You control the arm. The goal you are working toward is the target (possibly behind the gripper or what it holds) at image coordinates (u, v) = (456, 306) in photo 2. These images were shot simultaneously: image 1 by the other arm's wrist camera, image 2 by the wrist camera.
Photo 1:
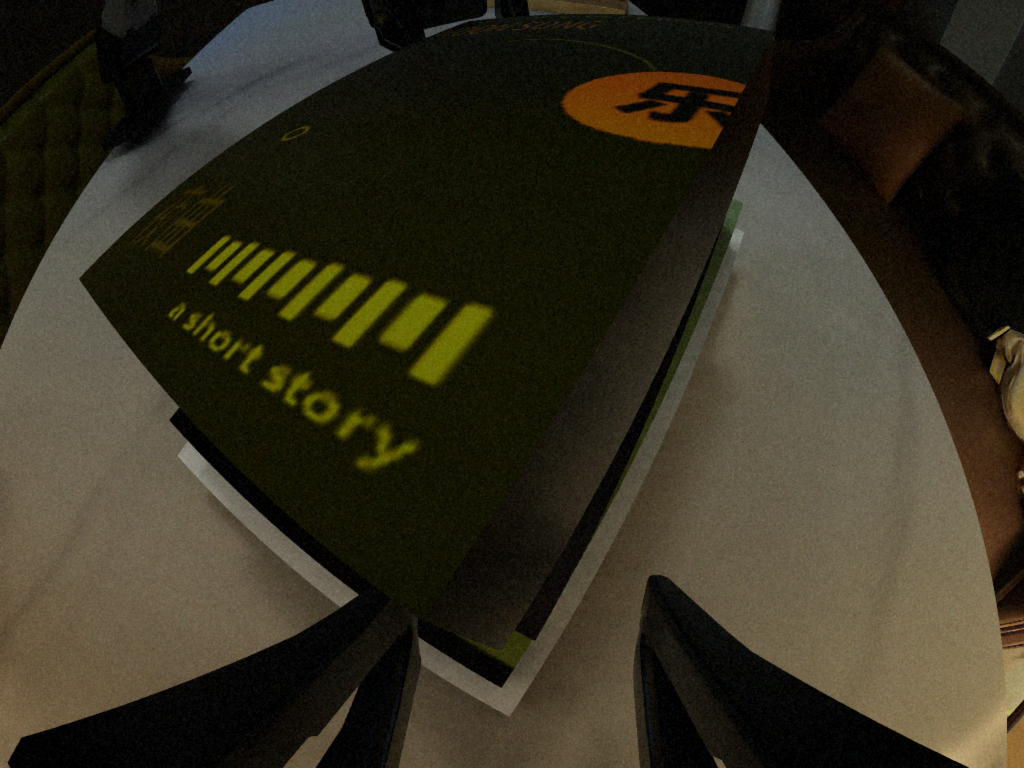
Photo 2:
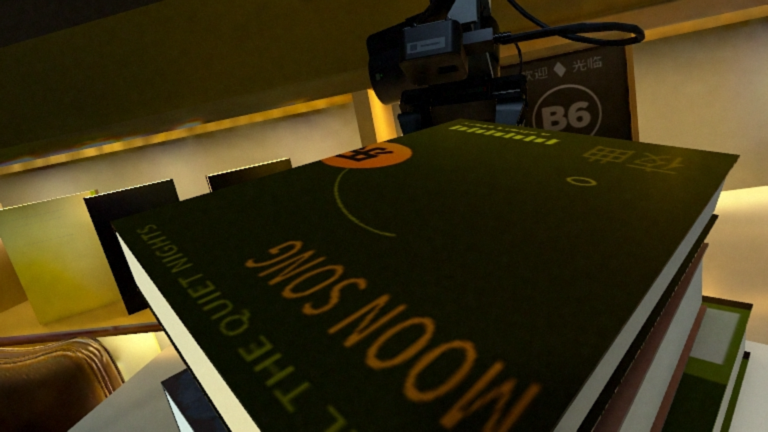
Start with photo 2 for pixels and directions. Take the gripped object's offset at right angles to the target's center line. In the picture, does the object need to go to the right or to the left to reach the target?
It needs to go to the left.
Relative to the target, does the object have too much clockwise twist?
Yes.
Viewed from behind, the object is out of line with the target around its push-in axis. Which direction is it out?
Clockwise
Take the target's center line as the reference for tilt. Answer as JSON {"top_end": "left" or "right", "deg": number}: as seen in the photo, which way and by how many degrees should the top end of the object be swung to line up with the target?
{"top_end": "left", "deg": 8.6}
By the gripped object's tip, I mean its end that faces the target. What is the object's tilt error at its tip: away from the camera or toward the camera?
The tip is off by 10.3° away from the camera.
